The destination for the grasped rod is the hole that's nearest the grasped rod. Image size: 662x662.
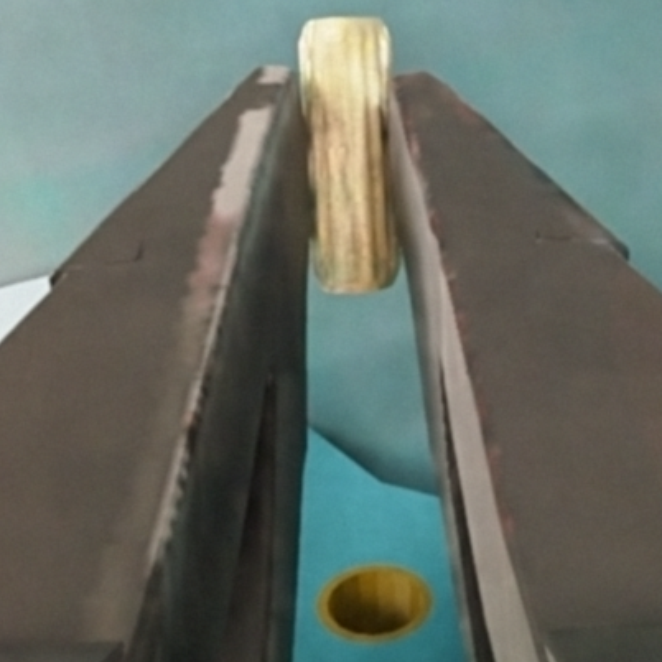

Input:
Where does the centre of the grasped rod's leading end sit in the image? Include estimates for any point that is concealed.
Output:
[357, 286]
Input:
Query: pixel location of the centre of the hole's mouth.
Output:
[374, 601]
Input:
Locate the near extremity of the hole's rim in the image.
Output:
[376, 635]
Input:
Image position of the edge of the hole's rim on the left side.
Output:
[326, 605]
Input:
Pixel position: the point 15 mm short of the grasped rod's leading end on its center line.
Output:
[348, 118]
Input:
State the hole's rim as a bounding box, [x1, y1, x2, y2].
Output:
[327, 571, 421, 634]
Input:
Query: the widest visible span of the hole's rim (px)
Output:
95 px
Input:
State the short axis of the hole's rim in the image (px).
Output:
63 px
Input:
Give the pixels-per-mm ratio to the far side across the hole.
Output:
6.8
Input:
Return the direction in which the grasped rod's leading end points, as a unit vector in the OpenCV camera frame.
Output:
[0.05, 1.00, 0.06]
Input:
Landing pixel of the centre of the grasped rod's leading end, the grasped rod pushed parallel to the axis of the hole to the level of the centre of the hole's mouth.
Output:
[378, 601]
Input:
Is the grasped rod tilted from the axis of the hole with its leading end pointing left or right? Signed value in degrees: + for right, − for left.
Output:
-1
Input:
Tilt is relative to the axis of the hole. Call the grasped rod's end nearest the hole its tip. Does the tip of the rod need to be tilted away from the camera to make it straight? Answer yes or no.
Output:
yes
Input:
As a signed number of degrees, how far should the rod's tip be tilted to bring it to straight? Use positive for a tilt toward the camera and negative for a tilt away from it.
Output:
-14°
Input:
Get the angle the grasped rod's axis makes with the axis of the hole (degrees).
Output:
14 degrees
